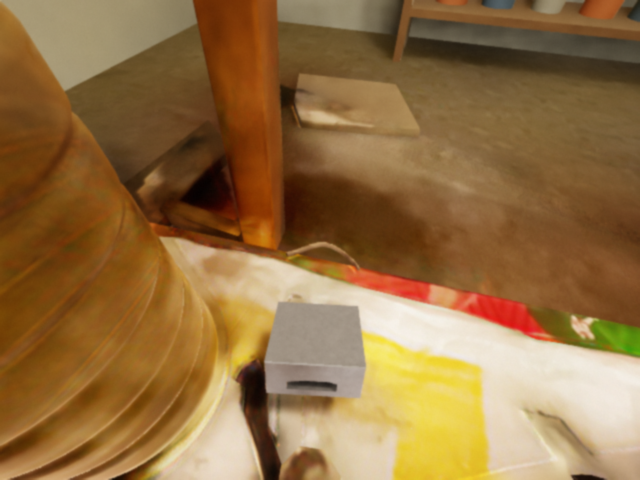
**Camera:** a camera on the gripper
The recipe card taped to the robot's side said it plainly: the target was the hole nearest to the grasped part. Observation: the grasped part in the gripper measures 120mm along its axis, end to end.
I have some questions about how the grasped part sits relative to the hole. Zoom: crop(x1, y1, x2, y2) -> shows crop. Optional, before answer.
crop(250, 340, 390, 480)
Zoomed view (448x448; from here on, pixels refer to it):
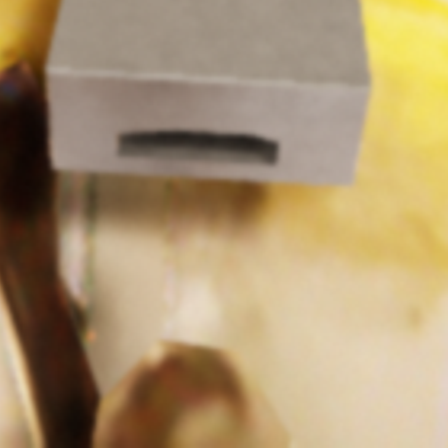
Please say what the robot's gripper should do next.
Tilt the grasped part's tail end 22° to the far side, pivoting on its leading end. Move the grasped part 0.8 mm left and 0.9 mm to the far side. Then push it straight in.
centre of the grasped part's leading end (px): (194, 350)
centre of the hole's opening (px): (197, 146)
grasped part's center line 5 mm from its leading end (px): (192, 394)
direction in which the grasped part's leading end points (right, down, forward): [0.00, -0.10, 1.00]
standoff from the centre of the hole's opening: 22.5 mm
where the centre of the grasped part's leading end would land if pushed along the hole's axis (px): (204, 141)
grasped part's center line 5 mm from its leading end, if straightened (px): (191, 410)
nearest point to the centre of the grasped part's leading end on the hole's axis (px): (185, 355)
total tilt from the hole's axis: 22°
